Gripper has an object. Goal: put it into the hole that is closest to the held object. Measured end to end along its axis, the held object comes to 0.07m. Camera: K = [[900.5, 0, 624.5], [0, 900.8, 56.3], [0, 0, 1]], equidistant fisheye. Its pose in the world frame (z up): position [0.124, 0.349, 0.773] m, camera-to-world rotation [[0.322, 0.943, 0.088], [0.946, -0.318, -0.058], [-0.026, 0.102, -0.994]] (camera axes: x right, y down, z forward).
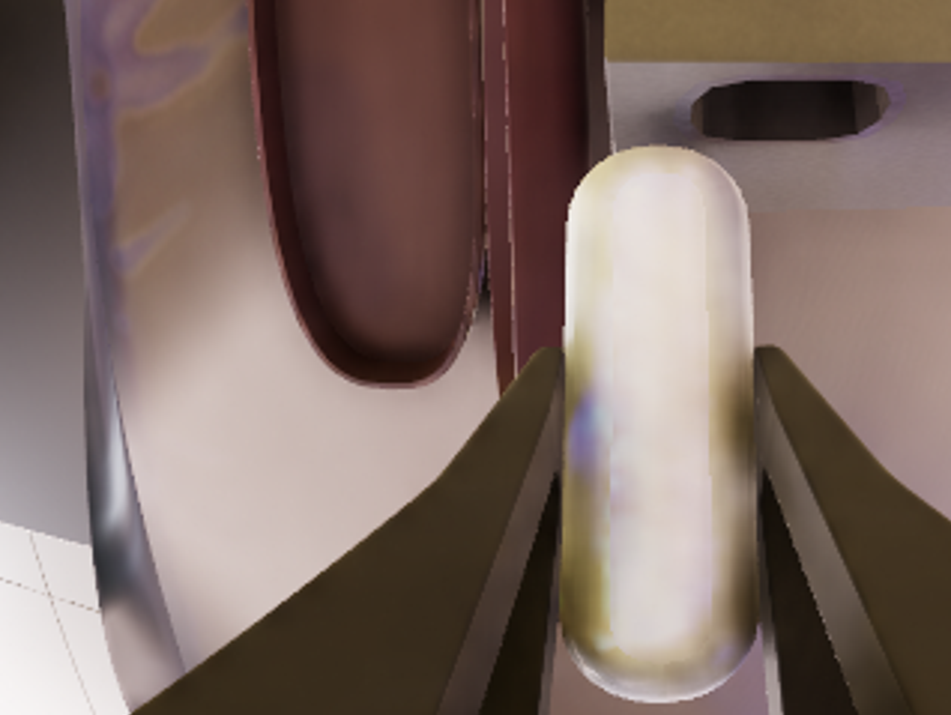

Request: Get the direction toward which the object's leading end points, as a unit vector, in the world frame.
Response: [-0.79, 0.26, -0.56]

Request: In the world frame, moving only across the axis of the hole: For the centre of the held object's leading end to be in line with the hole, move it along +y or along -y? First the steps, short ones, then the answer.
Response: Move right ≈ 17.6 mm, along [0.27, 0.96, 0.07]
Move to the far side ≈ -5.5 mm, along [0.53, -0.09, -0.84]
y: 17.6 × 0.96 + -5.5 × -0.09 = 17.4 mm
Answer: +y

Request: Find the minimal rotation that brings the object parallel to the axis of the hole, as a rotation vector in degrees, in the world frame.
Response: [1, 2, 0]

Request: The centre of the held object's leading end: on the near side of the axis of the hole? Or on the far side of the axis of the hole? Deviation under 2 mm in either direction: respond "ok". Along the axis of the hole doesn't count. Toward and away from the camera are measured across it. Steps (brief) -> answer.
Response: Leading end at (657, 153), hole at (789, 112)
Gap along the axis ≈ 2.9 mm
Pushed straight in, it lands at (656, 133)
Its miss has a component of 15.7 px to the far side
Scale that way ≈ 2.86 px/mm
Offset = 15.7 / 2.86 = 5.5 mm
Answer: Far side

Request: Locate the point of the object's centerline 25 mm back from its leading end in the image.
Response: (658, 338)

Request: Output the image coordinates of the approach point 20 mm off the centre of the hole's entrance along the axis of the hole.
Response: (799, 264)

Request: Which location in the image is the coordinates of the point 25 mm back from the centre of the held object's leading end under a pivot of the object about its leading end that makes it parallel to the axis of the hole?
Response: (657, 340)
